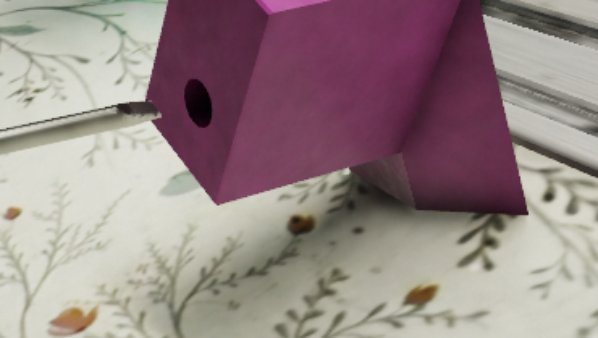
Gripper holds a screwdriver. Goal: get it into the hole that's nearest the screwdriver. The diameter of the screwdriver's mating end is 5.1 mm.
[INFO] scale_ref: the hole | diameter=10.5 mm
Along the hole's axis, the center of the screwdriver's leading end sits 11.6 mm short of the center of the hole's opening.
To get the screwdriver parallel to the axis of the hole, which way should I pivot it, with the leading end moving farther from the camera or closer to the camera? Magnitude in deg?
Farther, 1 degree

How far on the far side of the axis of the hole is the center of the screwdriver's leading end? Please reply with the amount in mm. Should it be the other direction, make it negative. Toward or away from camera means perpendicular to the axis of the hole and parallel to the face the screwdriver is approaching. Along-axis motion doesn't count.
-3

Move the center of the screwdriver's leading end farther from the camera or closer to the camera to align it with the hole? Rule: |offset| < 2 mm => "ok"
Farther
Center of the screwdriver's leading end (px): x=155, y=108
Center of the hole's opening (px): x=198, y=103
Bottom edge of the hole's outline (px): x=204, y=127
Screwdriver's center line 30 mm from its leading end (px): x=20, y=138
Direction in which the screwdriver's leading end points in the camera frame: [0.89, -0.15, 0.43]
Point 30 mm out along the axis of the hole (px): x=70, y=134
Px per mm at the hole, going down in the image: 4.9
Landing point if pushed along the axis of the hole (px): x=203, y=96
